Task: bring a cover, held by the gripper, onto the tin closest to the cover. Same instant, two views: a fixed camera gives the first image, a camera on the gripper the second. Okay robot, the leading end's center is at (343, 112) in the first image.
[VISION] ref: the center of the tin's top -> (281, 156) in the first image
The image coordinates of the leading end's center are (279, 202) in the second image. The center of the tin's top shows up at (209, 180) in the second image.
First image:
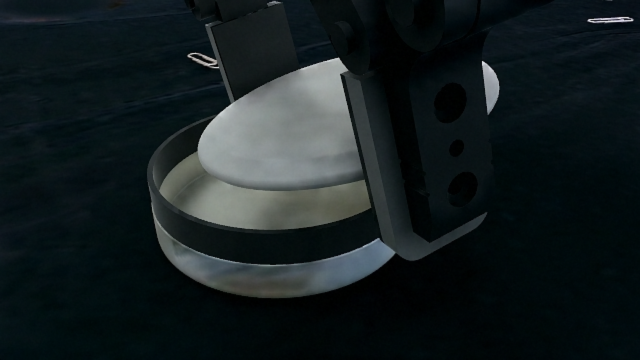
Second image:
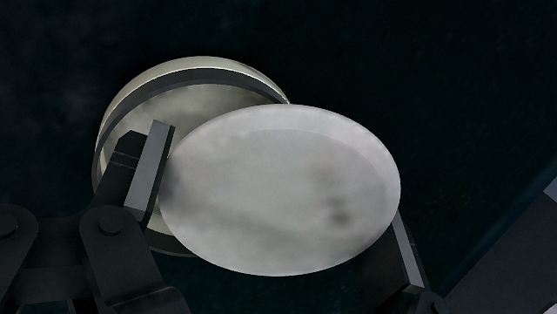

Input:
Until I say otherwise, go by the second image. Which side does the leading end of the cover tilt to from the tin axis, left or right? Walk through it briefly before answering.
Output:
Leading end at (279, 202)
10 mm back along its center line: (280, 227)
If it were straight, that would be at (287, 224)
The difference has a component of 7.7 px left
At about 3.42 px/mm, that's 7.7 / 3.42 = 2.3 mm
Its rear end leans asin(2.3 / 10) = 13° that way, so its leading end points right
Final answer: Right
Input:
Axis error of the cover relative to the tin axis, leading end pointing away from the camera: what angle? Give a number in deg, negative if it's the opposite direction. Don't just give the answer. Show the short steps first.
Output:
Leading end at (279, 202)
10 mm back along its center line: (280, 227)
If it were straight, that would be at (287, 224)
The difference has a component of 1.9 px away from the camera
At about 2.45 px/mm, that's 1.9 / 2.45 = 0.8 mm
Its rear end leans asin(0.8 / 10) = 5° that way, so its leading end points towards the camera
Final answer: -5
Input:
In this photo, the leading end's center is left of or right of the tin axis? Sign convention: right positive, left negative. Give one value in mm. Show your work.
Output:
Leading end at (279, 202), tin at (209, 180)
Gap along the axis ≈ 18.1 mm
Pushed straight on, it lands at (267, 169)
Its miss has a component of 59.1 px right
Scale that way ≈ 2.93 px/mm
Offset = 59.1 / 2.93 = 20.2 mm
Final answer: 20.2
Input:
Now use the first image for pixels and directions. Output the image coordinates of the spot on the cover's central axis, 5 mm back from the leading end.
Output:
(339, 94)
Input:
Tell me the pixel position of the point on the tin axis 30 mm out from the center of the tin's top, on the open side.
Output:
(276, 51)
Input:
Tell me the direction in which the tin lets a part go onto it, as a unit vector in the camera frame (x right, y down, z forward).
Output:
[0.01, 0.86, 0.51]
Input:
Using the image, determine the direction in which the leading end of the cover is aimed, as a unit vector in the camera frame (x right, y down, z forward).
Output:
[0.24, 0.85, 0.46]
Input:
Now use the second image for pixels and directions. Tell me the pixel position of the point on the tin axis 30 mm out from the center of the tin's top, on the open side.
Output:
(219, 244)
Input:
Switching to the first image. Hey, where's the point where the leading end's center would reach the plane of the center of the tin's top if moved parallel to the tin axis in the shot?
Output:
(343, 176)
